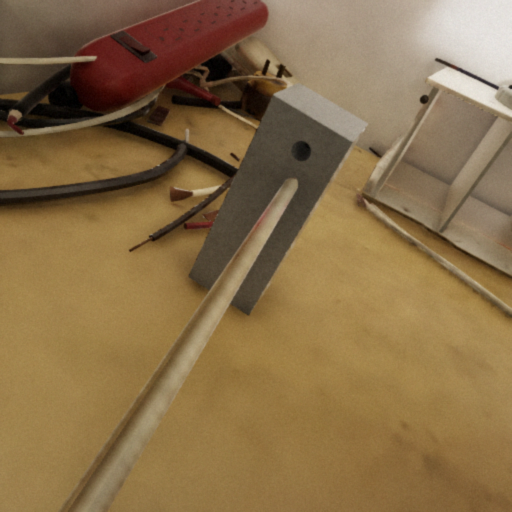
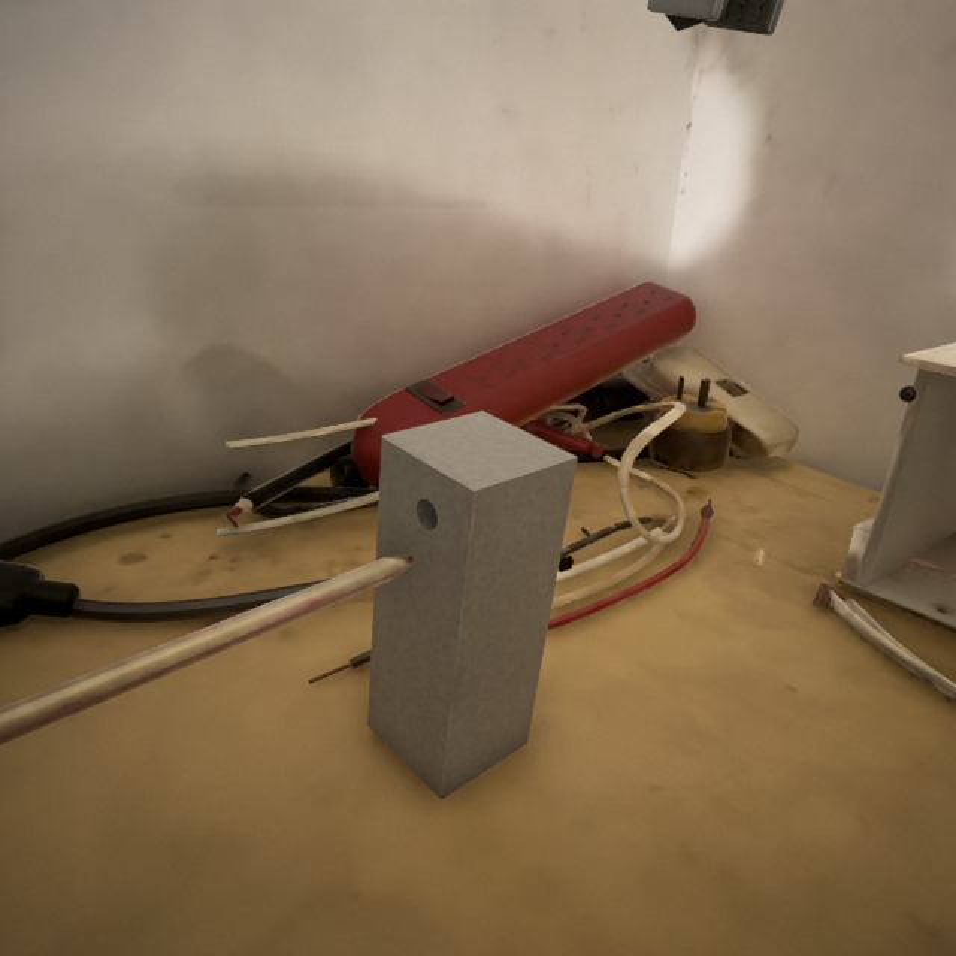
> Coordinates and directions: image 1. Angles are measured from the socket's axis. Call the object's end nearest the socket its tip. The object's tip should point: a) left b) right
b

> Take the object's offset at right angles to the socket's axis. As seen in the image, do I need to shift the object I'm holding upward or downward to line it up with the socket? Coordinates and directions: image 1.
upward

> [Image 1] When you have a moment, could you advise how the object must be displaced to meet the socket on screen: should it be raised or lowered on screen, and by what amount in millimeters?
Raised, 10 mm

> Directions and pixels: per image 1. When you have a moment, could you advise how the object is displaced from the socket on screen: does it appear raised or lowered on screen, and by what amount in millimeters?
Lowered, 10 mm
